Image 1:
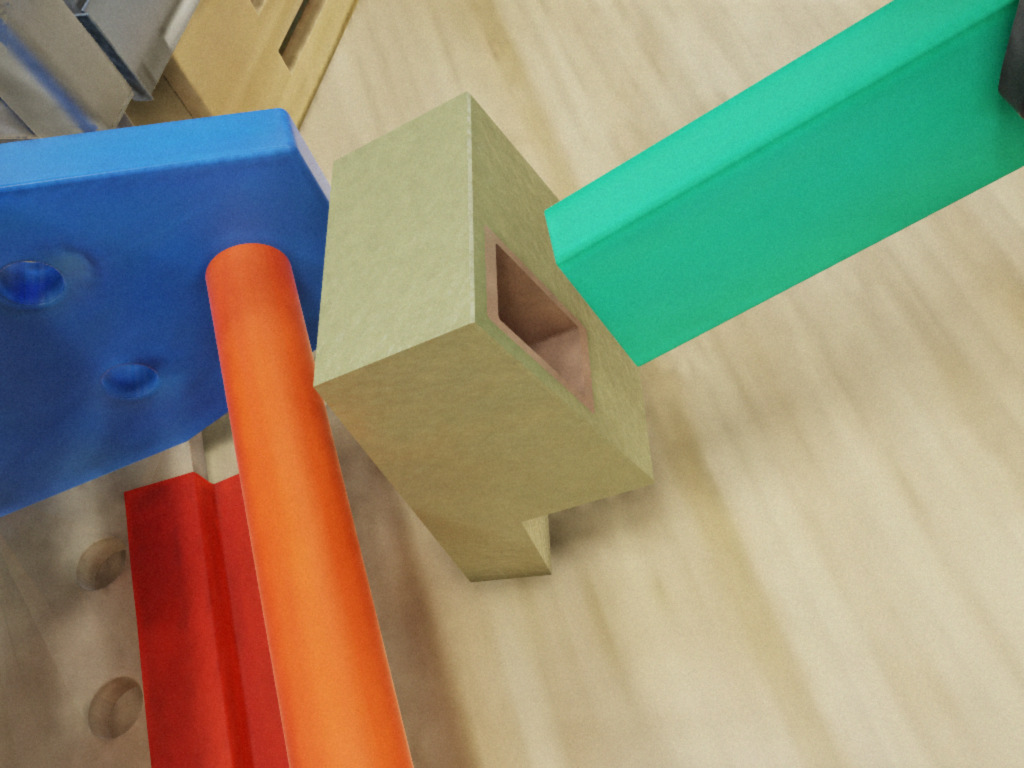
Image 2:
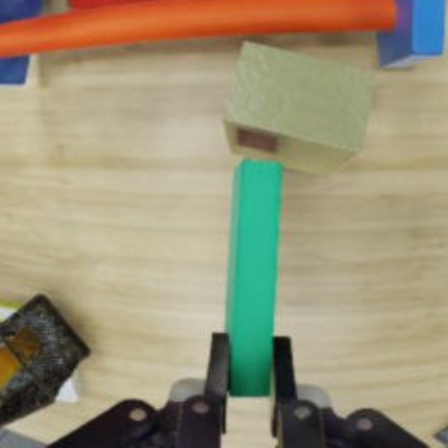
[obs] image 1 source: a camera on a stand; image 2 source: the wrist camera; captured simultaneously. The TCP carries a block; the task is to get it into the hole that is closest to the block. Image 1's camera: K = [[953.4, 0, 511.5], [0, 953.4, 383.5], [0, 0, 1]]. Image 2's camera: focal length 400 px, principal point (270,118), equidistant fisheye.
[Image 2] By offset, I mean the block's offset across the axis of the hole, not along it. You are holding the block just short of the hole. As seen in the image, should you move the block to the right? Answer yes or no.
No

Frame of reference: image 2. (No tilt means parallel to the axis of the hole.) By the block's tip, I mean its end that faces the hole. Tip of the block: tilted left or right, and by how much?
Left by 10°

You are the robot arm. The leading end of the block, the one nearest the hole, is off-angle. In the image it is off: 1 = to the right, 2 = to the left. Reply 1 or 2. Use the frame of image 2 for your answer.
2

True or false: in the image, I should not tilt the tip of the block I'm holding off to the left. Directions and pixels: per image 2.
True
